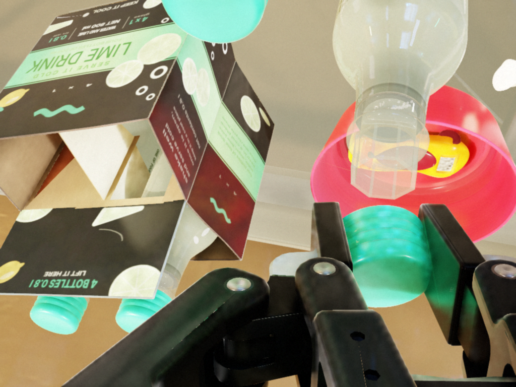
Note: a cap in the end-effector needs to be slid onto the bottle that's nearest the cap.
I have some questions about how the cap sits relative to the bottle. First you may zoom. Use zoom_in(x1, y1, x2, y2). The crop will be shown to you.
zoom_in(270, 120, 490, 340)
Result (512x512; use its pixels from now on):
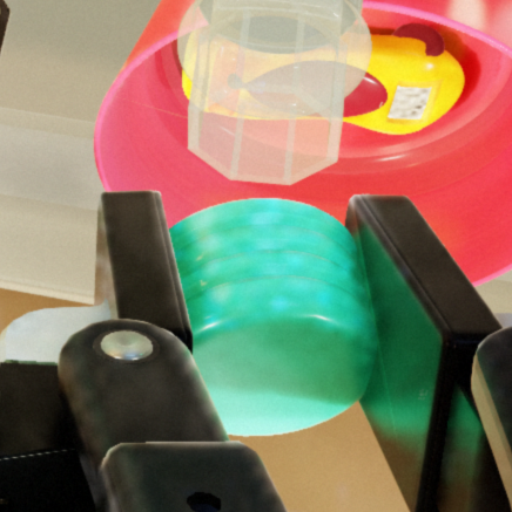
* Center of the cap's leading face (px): (247,265)
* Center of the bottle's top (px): (263,135)
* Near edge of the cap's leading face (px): (254,193)
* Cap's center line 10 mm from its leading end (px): (259,331)
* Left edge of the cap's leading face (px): (139,270)
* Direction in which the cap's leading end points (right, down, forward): [0.00, -0.73, 0.68]
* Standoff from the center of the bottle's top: 19.3 mm
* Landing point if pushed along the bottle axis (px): (260,145)
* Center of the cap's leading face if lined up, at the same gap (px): (249,255)
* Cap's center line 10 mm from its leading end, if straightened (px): (239,333)

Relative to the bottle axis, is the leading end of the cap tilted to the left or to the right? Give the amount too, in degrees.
13° left

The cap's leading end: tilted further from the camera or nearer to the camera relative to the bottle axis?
Further

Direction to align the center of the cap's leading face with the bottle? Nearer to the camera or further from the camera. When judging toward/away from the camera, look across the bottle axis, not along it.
Nearer
